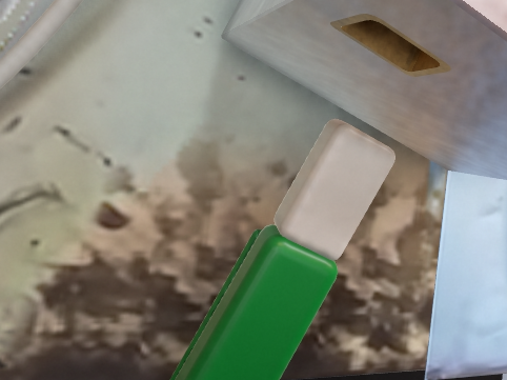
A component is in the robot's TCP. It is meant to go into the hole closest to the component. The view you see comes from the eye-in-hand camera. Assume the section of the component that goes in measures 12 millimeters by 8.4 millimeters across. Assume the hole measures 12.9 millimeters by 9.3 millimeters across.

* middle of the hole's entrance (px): (391, 46)
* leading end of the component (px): (364, 133)
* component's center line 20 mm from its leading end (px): (293, 259)
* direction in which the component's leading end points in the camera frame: [0.49, -0.87, -0.04]
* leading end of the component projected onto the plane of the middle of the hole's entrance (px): (400, 57)

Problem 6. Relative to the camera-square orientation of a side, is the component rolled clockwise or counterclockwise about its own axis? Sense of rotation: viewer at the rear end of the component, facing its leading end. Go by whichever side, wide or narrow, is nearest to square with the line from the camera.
clockwise

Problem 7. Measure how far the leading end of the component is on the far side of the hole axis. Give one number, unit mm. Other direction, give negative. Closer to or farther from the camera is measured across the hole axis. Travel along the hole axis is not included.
+2.3

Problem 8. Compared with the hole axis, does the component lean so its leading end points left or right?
right

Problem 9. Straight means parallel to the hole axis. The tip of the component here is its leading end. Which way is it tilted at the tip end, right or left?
right

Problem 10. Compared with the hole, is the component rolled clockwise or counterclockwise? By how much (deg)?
5° counterclockwise

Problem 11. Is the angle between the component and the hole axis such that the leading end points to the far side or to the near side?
near side

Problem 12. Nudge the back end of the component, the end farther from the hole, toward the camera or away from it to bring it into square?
Toward the camera

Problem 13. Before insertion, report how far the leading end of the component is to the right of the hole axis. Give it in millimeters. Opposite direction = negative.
+1.7

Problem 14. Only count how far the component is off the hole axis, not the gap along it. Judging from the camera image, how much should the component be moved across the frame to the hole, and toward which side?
1.7 mm toward the left
